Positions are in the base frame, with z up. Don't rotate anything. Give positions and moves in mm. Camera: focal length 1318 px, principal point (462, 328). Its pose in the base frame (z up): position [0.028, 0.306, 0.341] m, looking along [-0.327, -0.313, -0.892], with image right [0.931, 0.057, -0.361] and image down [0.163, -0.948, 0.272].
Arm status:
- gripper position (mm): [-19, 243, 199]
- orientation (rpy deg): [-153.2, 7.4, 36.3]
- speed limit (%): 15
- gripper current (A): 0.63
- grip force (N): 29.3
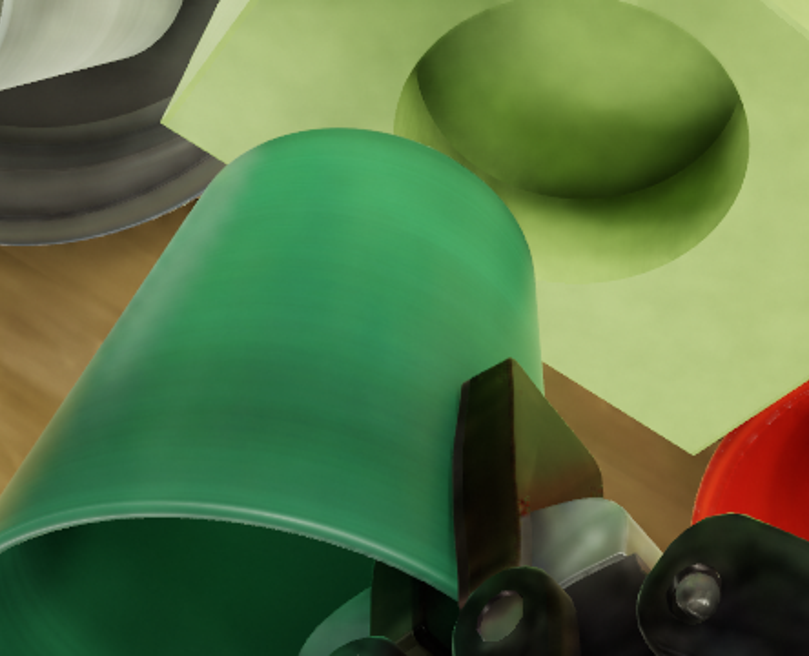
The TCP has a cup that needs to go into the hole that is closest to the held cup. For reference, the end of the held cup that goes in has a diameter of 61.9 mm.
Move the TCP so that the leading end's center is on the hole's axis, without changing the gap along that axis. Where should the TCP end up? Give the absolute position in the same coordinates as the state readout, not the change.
[11, 245, 192]
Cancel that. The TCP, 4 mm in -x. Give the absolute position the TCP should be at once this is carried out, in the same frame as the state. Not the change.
[-23, 243, 199]
